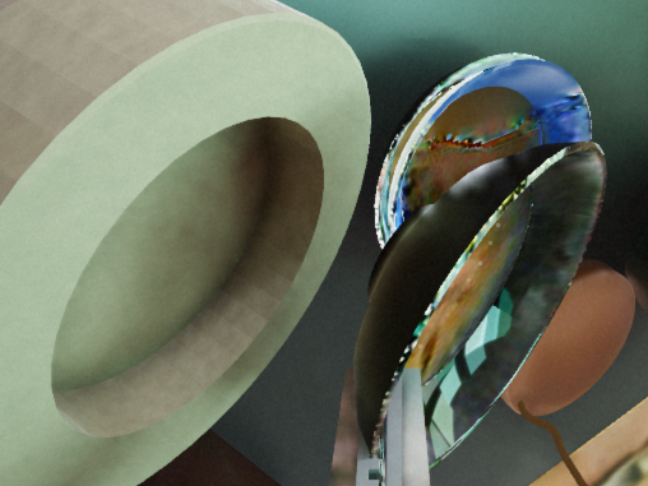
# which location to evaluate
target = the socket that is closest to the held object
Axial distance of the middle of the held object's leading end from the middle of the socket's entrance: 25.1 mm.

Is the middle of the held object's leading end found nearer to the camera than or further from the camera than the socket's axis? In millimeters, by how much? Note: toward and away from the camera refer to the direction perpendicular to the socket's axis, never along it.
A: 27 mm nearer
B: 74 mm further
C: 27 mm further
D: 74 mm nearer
C
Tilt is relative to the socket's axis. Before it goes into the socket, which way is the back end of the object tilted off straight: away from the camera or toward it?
The back end is tilted 8° toward the camera.
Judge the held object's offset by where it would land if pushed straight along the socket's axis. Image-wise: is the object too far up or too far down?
Too far up
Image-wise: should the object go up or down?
Down
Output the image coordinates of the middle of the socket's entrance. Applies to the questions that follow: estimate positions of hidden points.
(213, 279)
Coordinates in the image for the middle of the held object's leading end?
(409, 258)
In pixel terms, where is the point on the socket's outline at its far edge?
(279, 304)
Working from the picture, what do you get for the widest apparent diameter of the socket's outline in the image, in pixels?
378
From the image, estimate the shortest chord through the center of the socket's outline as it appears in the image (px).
181
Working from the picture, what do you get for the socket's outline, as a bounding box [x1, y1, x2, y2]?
[51, 116, 323, 437]
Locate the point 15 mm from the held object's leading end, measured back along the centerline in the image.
(459, 291)
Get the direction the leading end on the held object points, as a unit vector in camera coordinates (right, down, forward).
[-0.76, -0.46, 0.45]
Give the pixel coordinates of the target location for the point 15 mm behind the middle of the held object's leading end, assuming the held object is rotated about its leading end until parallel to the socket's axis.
(463, 290)
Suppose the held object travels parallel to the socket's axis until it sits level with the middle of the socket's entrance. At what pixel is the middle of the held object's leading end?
(324, 208)
